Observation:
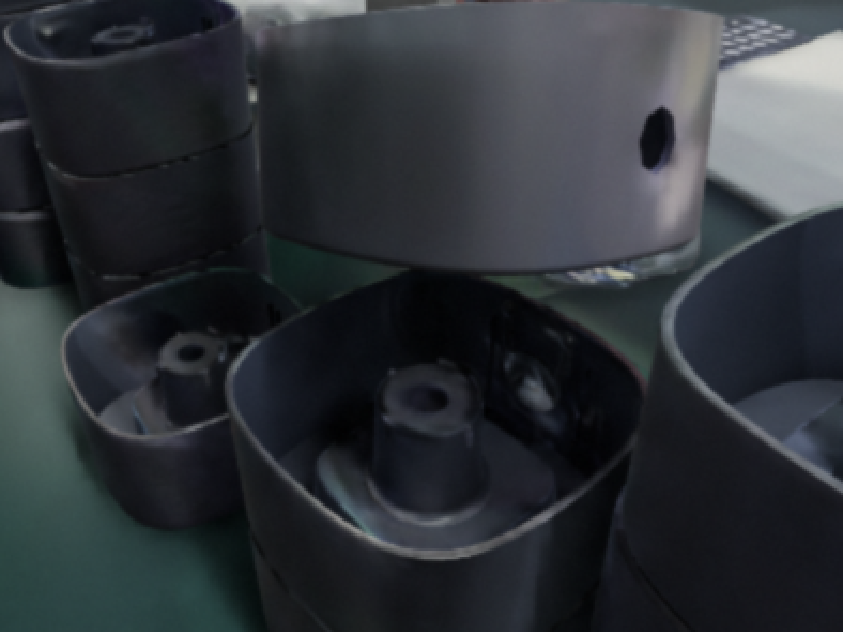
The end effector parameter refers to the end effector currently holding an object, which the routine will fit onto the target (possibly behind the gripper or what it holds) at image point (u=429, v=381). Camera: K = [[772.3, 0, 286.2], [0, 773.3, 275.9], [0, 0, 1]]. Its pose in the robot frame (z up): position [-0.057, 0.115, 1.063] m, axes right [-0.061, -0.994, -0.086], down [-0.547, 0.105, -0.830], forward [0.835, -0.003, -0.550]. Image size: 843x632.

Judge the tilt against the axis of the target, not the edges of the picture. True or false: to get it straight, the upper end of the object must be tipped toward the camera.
True
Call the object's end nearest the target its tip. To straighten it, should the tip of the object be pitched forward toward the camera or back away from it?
The tip should be pitched back away from the camera.
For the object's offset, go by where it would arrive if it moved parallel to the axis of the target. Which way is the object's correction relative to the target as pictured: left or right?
Left
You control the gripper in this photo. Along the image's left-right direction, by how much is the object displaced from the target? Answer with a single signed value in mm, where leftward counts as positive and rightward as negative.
-7 mm
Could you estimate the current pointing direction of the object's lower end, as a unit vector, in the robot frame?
[-0.34, 0.09, -0.93]
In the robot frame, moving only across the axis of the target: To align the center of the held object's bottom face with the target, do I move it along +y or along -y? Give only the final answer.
+y
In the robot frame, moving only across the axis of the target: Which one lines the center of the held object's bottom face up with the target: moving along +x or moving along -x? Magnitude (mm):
-x, 15 mm
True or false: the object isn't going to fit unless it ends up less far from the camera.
True
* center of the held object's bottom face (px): [467, 231]
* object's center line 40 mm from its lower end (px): [475, 40]
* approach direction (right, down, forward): [0.09, 0.83, 0.55]
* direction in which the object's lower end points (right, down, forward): [0.01, 0.97, 0.23]
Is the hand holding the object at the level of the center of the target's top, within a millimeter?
no
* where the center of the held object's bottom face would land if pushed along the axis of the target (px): [462, 333]
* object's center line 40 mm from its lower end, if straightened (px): [476, 50]
